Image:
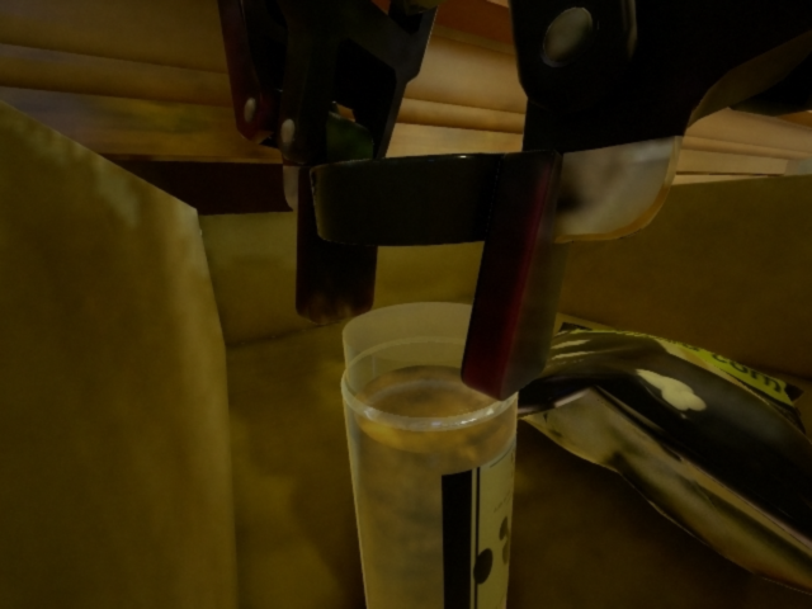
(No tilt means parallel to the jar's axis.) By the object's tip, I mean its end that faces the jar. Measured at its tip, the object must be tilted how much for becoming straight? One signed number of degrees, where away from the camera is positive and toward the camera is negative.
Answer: -4°
